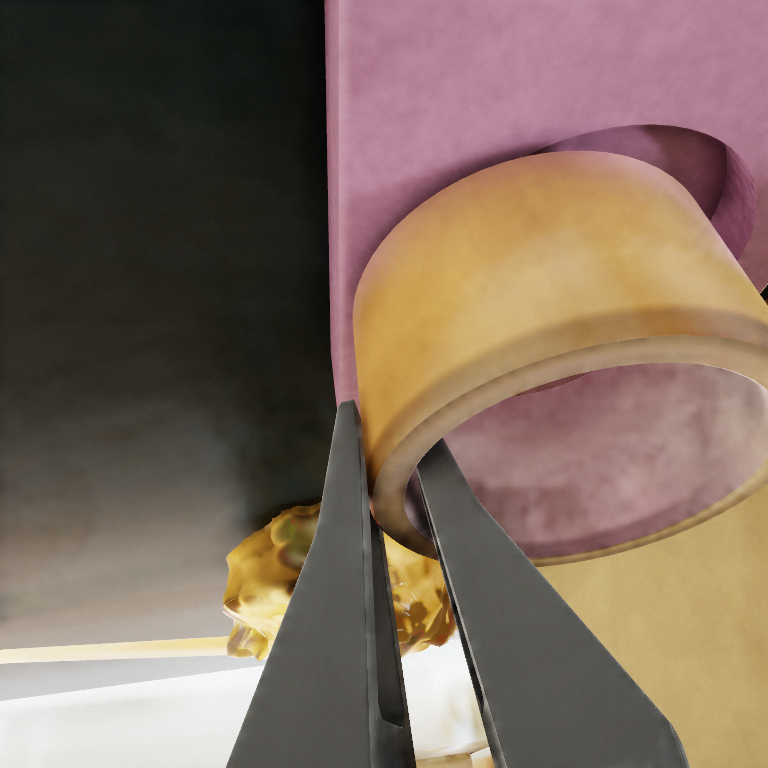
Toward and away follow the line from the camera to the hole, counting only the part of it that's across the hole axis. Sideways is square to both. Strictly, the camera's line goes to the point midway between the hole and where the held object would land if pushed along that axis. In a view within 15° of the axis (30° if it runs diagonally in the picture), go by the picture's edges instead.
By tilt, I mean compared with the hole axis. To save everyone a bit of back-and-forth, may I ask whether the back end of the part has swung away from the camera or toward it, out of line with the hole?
Toward
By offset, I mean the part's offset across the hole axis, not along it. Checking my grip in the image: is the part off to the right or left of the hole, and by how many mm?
Left, 12.9 mm
